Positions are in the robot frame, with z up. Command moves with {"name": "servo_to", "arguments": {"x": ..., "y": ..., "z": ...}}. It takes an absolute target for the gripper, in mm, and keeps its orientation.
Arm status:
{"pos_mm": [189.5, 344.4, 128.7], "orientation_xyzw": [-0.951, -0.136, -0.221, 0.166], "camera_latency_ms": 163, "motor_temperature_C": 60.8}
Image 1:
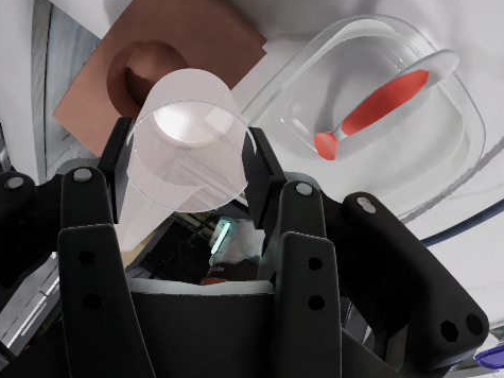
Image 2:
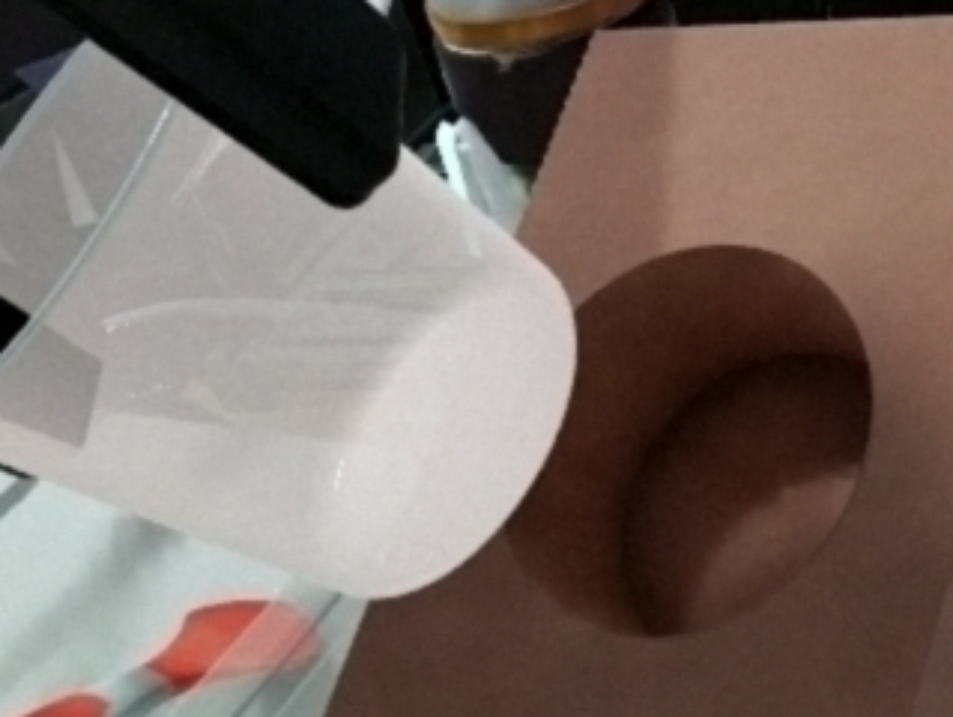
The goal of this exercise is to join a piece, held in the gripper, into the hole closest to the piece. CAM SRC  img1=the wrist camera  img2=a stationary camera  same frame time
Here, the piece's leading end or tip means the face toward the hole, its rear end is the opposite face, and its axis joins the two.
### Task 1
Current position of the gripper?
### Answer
[189.5, 344.4, 128.7]
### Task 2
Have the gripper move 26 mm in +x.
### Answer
{"name": "servo_to", "arguments": {"x": 215.5, "y": 344.4, "z": 128.7}}
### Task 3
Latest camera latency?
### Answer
163 ms
